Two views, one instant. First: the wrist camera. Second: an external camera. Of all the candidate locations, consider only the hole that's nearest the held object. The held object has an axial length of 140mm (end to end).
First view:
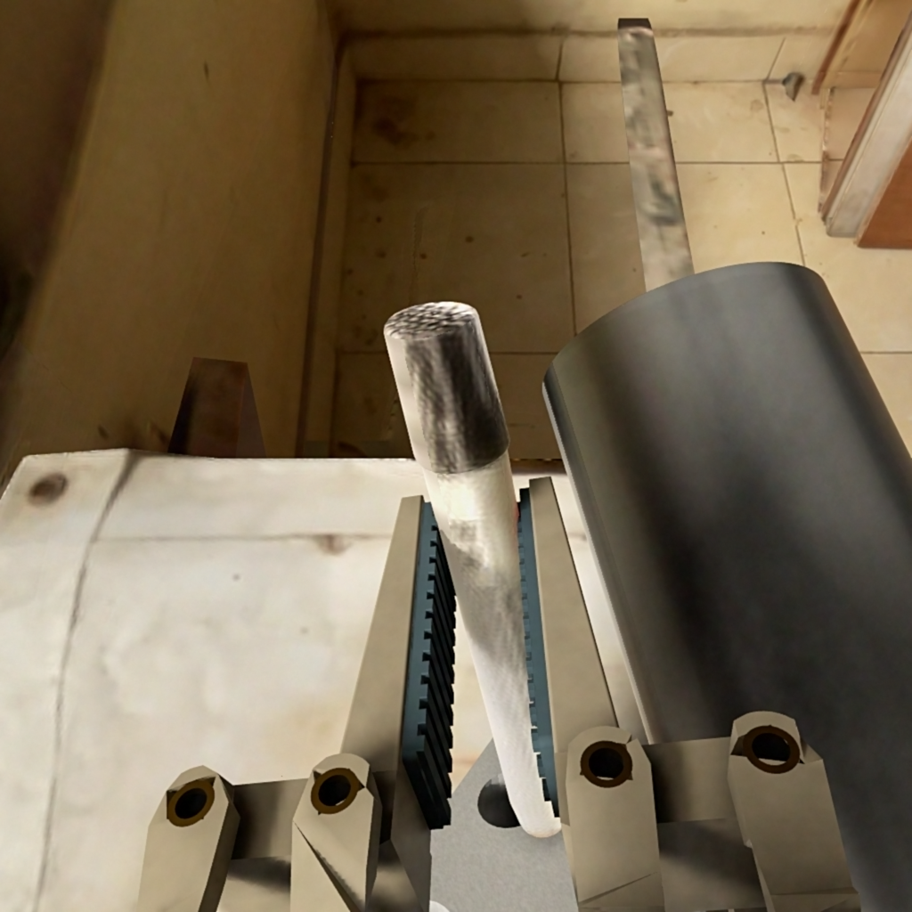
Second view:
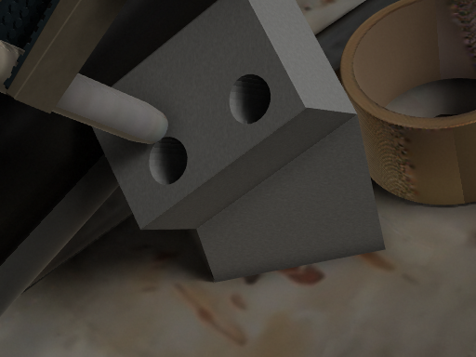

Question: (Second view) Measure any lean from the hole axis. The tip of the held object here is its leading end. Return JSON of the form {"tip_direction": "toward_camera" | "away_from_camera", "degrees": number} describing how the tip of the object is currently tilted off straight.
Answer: {"tip_direction": "away_from_camera", "degrees": 5}

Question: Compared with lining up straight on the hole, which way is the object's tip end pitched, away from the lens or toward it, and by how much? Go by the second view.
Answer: Away from the lens, 5°
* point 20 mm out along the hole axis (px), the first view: (498, 743)
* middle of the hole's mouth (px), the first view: (508, 798)
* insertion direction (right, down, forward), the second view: [0.54, 0.02, 0.84]
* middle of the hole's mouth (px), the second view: (167, 161)
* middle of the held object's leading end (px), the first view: (542, 814)
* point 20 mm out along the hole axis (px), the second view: (136, 159)
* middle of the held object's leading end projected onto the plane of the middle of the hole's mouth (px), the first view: (544, 825)

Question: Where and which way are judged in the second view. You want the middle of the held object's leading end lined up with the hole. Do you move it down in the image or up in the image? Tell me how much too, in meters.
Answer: 0.012 m down

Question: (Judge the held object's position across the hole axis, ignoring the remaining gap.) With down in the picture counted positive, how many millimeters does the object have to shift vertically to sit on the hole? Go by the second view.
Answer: 12 mm
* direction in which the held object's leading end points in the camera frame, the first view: [0.19, 0.82, 0.54]

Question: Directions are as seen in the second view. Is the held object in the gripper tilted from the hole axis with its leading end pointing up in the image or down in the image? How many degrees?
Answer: 8 deg down

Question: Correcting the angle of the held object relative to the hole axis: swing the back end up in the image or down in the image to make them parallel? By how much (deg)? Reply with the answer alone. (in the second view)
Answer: 8 deg down

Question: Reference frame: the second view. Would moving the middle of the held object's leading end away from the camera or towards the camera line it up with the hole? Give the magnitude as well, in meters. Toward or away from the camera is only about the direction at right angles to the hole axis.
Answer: 0.005 m towards

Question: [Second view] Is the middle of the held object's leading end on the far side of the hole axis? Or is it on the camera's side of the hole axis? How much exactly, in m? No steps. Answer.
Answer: 0.005 m to the far side
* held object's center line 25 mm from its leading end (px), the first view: (529, 755)
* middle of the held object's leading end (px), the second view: (154, 128)
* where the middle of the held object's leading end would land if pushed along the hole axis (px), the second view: (160, 128)
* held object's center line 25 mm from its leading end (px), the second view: (120, 115)

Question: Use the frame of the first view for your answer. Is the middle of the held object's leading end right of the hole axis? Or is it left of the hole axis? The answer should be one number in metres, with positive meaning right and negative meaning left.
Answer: 0.008

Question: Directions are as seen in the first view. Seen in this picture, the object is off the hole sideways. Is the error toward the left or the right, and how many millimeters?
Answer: Toward the right, 8 mm
